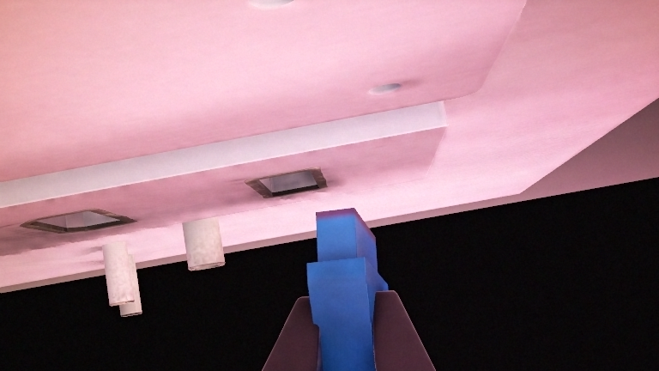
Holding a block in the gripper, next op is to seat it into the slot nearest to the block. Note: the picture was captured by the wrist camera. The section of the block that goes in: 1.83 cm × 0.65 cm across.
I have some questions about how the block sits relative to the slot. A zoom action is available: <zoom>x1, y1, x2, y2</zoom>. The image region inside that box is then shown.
<zoom>170, 21, 520, 371</zoom>
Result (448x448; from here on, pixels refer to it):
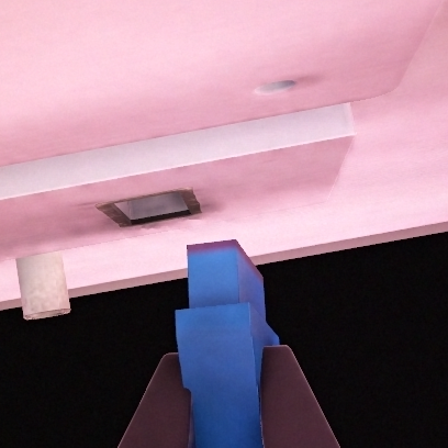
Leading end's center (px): [226, 261]
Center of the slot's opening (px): [153, 209]
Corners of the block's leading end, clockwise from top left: [186, 244], [236, 239], [263, 277], [219, 281]
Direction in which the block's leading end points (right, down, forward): [-0.04, -0.94, 0.34]
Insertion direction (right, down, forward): [-0.17, -0.97, 0.14]
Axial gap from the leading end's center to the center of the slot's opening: 8.3 mm
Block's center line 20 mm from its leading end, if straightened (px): [253, 409]
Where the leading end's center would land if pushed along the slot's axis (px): [216, 202]
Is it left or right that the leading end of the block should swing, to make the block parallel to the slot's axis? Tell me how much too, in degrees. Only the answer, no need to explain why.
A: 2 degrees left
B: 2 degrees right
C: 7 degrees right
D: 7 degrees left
D
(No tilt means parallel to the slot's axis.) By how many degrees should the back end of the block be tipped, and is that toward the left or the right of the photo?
7°, toward the right.
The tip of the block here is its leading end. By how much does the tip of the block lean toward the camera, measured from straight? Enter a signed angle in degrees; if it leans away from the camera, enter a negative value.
-12°
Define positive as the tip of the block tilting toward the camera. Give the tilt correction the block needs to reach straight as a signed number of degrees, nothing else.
12
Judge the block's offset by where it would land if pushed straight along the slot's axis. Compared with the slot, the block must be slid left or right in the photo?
Left
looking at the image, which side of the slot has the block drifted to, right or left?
right
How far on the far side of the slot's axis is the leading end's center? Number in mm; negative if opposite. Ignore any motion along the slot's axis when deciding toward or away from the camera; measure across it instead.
3.4
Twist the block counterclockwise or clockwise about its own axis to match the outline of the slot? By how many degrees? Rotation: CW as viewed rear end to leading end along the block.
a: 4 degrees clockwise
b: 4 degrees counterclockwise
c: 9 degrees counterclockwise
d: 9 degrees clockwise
d
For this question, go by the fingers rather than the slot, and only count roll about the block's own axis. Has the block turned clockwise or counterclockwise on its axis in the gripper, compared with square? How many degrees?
Counterclockwise, 8 degrees
